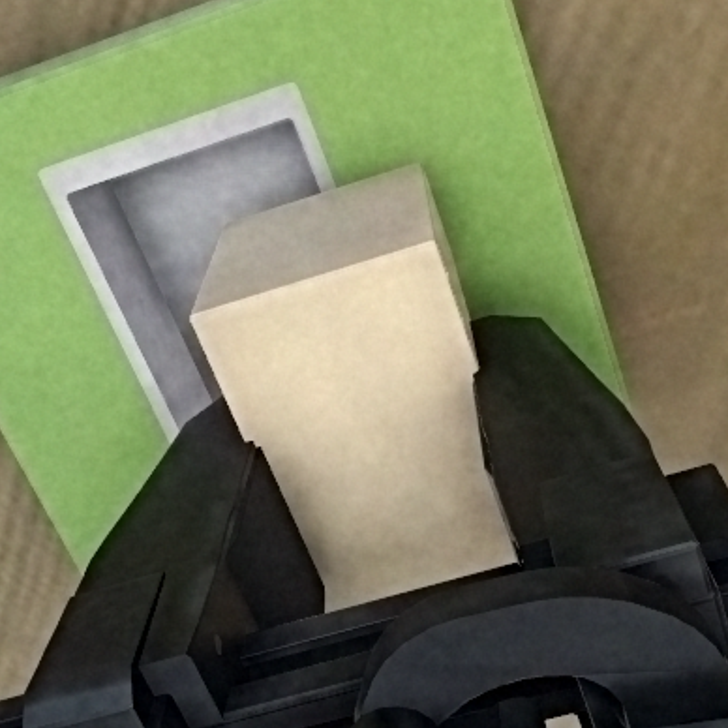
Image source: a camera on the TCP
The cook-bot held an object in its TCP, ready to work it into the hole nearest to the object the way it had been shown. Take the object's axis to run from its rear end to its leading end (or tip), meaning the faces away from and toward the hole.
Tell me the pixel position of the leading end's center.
(390, 377)
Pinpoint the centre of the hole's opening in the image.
(265, 359)
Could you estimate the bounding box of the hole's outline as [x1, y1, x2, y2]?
[64, 116, 442, 562]
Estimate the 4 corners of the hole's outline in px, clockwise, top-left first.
(64, 194), (291, 116), (442, 506), (243, 562)
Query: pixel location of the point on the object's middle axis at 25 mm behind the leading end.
(394, 478)
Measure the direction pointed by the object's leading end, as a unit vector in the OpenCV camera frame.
[0.00, -0.34, 0.94]
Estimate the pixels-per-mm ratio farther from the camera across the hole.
5.8
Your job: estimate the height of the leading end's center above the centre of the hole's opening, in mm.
1.3 mm
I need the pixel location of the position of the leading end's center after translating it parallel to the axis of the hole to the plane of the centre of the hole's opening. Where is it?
(390, 373)
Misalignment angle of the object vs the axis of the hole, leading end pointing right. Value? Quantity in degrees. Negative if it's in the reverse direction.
-1
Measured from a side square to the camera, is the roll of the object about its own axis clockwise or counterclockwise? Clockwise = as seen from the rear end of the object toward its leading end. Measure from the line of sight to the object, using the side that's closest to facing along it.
counterclockwise
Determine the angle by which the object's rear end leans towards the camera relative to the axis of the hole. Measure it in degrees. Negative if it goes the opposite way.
0
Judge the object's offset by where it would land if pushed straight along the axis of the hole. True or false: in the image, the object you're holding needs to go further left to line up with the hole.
True
